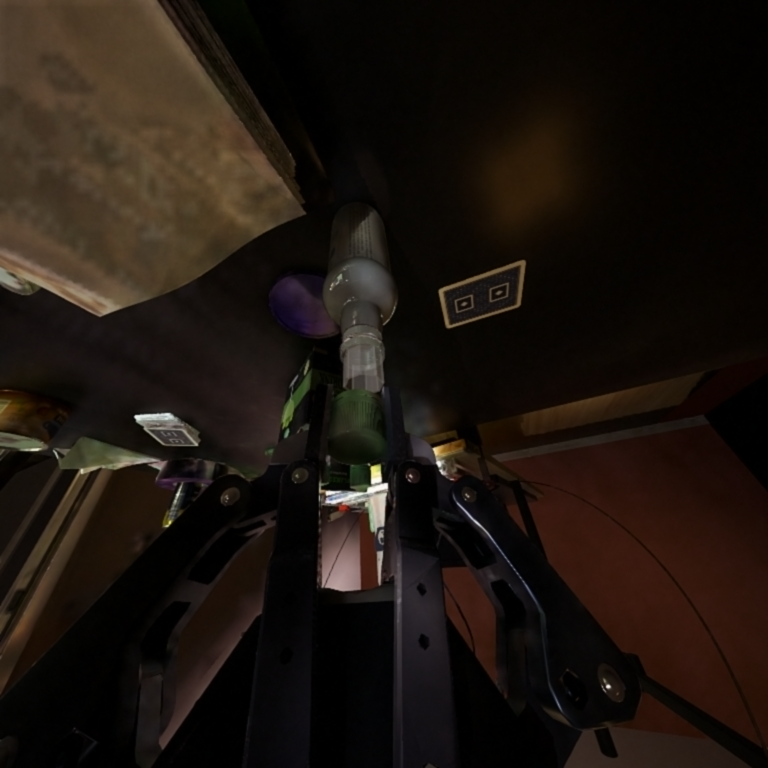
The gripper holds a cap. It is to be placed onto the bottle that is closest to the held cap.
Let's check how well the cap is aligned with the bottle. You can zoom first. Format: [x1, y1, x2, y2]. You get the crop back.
[280, 330, 430, 480]
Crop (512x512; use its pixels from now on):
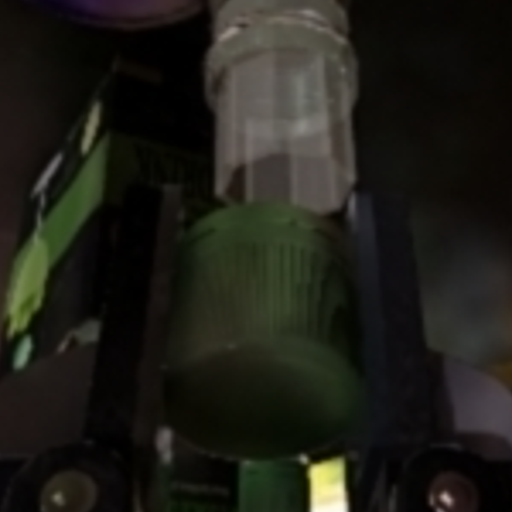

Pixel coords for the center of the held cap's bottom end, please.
(264, 266)

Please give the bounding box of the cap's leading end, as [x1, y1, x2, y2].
[172, 200, 355, 324]

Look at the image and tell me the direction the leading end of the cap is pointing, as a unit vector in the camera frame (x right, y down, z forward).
[-0.08, -0.66, 0.74]

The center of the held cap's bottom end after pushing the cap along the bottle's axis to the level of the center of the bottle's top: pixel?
(263, 188)

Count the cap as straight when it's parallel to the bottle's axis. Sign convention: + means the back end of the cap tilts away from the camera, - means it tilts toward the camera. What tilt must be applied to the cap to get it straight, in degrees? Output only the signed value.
+14.4

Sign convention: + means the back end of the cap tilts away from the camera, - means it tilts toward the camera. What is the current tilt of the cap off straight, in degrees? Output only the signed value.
-14.4
